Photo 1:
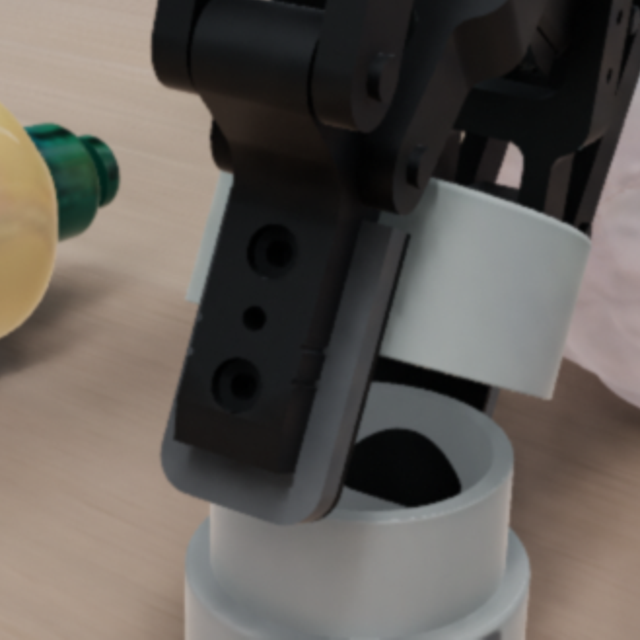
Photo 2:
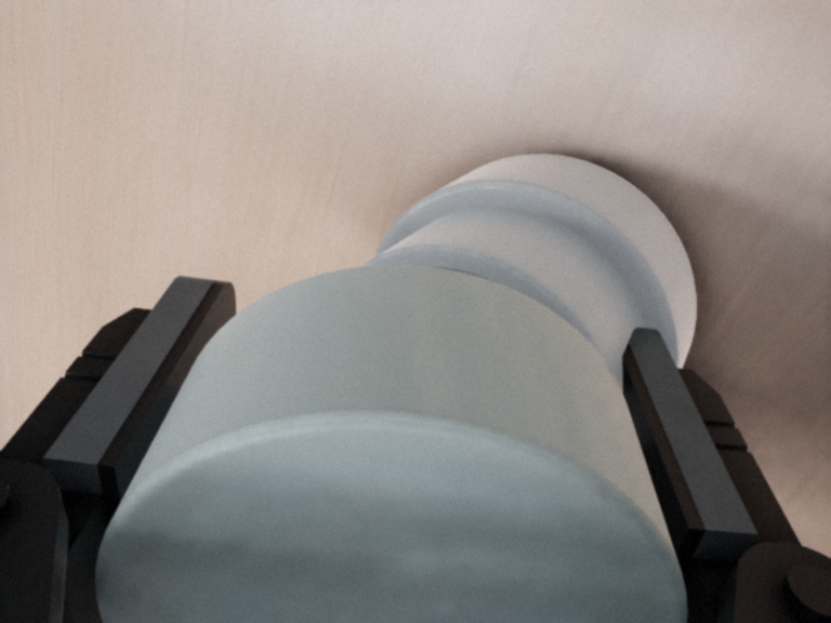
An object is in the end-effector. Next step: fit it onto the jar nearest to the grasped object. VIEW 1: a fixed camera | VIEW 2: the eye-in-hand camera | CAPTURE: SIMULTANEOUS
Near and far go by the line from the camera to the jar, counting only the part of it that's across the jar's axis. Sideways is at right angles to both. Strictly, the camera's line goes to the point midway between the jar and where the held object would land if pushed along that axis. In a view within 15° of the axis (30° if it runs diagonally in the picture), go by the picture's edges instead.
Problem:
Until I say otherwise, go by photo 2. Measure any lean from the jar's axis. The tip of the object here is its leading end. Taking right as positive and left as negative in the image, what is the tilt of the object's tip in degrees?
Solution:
-25°
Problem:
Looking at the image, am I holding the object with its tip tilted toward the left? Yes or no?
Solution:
Yes
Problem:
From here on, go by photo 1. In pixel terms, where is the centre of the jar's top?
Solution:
[362, 443]
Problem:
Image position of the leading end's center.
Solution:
[367, 350]
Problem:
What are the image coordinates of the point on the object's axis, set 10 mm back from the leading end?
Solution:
[386, 282]
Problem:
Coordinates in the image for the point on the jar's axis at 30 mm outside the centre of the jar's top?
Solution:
[369, 248]
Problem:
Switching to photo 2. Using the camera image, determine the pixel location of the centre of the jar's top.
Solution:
[453, 399]
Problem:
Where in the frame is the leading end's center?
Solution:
[402, 461]
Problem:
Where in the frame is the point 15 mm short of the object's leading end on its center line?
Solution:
[393, 567]
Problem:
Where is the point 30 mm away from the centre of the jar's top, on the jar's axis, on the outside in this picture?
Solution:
[327, 542]
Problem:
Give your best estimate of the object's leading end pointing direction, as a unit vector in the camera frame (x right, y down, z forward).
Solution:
[0.05, -0.53, 0.84]
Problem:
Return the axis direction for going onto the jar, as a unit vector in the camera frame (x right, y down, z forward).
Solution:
[0.47, -0.38, 0.80]
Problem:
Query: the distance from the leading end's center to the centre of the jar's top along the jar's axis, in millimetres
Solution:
15
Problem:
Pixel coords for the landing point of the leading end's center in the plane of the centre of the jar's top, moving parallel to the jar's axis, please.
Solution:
[455, 401]
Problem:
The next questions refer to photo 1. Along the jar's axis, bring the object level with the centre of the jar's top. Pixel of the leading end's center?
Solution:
[363, 443]
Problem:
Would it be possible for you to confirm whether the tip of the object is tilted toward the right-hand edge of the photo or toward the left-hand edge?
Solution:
It is tilted toward the left-hand edge.
